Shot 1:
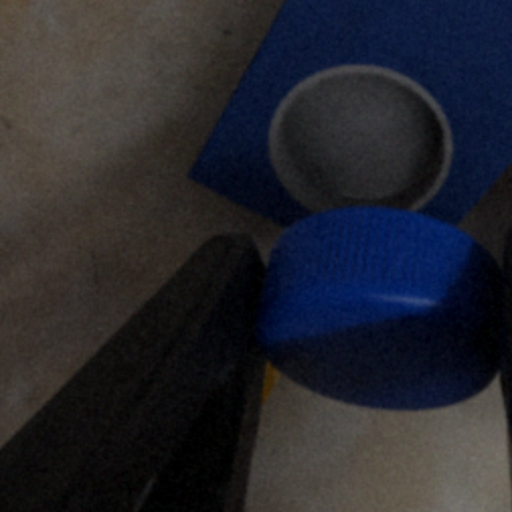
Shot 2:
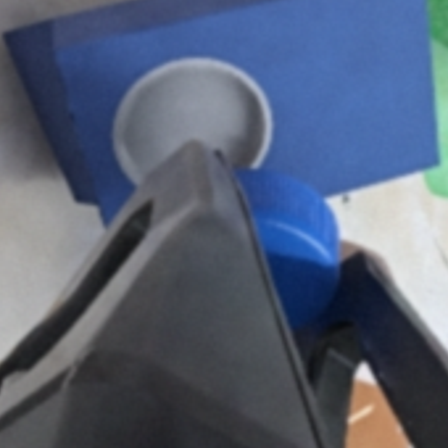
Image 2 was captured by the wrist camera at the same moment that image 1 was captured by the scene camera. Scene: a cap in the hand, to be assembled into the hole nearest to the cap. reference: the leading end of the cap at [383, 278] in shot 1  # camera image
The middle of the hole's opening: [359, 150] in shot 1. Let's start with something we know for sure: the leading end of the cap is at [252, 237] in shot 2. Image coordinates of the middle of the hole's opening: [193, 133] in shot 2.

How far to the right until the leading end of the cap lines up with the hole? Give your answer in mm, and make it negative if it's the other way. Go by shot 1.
-5.2

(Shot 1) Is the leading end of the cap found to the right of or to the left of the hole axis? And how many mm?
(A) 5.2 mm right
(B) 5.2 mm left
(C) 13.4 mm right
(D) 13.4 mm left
A

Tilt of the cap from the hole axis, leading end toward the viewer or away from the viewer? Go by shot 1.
toward

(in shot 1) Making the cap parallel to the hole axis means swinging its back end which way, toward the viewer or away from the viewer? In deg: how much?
17° toward
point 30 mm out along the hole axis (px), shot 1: [346, 259]
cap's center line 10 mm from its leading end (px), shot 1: [374, 353]
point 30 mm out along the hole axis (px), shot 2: [219, 209]
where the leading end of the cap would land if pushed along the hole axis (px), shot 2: [216, 144]
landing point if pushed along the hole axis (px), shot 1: [389, 143]

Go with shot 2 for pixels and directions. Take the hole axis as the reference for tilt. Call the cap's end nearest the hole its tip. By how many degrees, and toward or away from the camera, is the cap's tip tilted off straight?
3 degrees, toward the camera.

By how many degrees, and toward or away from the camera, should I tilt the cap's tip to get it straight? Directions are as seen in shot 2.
3 degrees, away from the camera.

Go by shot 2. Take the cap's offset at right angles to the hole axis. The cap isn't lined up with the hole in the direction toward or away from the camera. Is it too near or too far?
Too far
